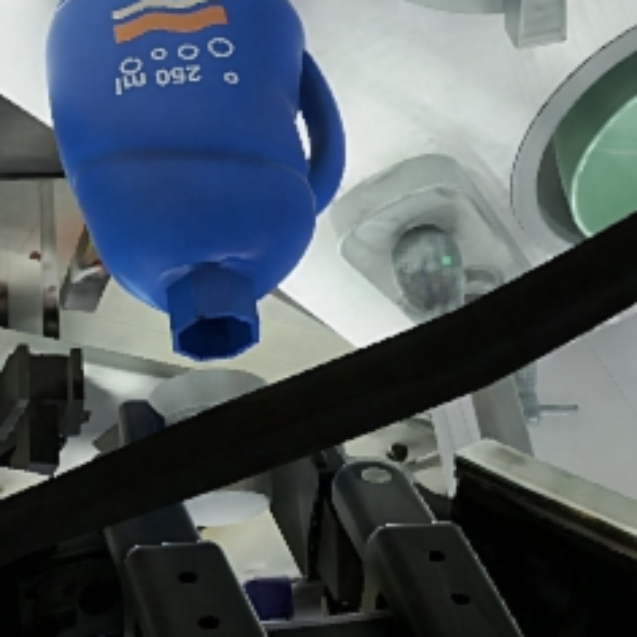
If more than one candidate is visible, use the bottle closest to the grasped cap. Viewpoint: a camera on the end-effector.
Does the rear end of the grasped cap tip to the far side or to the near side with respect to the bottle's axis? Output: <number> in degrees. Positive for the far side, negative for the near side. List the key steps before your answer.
Leading end at (209, 397)
20 mm back along its center line: (220, 492)
If it were straight, that would be at (220, 492)
The difference has a component of 0.2 px to the far side
At about 1.92 px/mm, that's 0.2 / 1.92 = 0.1 mm
Its rear end leans asin(0.1 / 20) = 0° that way
So: 0

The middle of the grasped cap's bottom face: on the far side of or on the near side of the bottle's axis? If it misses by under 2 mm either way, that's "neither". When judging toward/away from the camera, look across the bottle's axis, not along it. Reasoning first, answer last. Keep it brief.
Leading end at (209, 397), bottle at (216, 337)
Gap along the axis ≈ 16.1 mm
Pushed straight on, it lands at (200, 329)
Its miss has a component of 10.9 px to the near side
Scale that way ≈ 2.52 px/mm
Offset = 10.9 / 2.52 = 4.3 mm
So: near side

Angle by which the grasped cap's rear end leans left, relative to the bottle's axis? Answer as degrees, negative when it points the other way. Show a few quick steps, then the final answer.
Leading end at (209, 397)
20 mm back along its center line: (220, 492)
If it were straight, that would be at (220, 492)
The difference has a component of 0.3 px left
At about 5.34 px/mm, that's 0.3 / 5.34 = 0.1 mm
Its rear end leans asin(0.1 / 20) = 0° that way
So: 0

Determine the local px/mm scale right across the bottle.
4.7

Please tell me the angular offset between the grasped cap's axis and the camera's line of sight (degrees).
63 degrees
